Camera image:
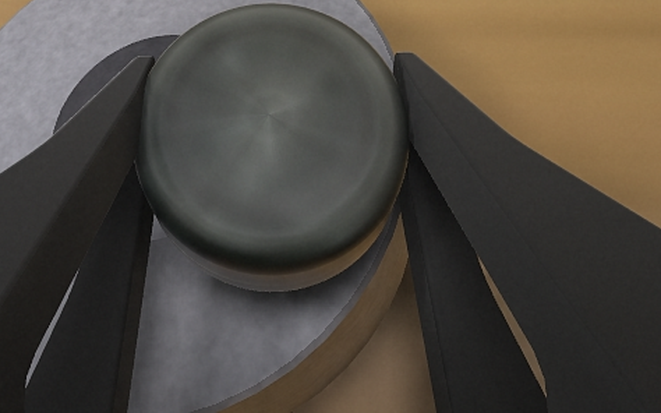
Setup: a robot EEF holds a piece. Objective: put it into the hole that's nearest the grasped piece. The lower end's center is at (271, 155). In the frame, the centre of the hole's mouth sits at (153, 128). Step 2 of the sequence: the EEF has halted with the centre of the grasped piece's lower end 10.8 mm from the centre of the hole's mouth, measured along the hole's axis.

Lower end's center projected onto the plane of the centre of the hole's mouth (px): (283, 179)

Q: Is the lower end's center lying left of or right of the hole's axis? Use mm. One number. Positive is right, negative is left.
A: +25.5

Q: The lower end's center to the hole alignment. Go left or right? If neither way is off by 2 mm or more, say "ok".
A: Left
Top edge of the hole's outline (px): (161, 35)
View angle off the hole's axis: 31.7°

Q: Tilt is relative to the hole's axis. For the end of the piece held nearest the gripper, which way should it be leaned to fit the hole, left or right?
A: left

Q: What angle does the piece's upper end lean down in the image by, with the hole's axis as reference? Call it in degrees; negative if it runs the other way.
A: +4.0

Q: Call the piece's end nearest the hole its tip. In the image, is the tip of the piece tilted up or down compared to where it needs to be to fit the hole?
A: up

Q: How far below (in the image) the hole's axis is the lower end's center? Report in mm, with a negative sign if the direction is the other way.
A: +12.2

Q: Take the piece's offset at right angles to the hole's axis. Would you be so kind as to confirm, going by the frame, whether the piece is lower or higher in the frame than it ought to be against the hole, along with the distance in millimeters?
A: Lower, 12.2 mm
